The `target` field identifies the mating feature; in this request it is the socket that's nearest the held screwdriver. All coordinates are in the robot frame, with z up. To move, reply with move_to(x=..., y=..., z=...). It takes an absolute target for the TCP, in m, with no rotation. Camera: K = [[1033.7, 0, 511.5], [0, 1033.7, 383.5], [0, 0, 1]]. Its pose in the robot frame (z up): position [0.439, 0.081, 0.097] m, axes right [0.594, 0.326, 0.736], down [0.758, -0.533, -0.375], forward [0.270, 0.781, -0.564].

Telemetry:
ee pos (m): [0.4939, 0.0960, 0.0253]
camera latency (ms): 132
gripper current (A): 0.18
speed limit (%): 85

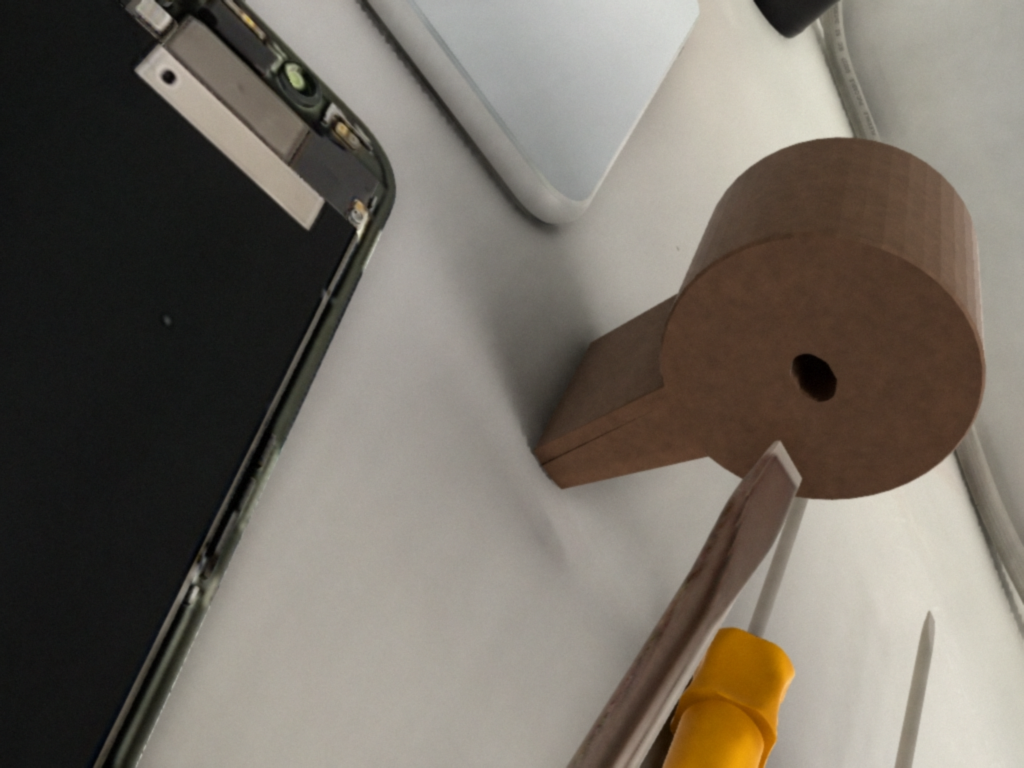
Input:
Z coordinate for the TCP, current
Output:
0.0253
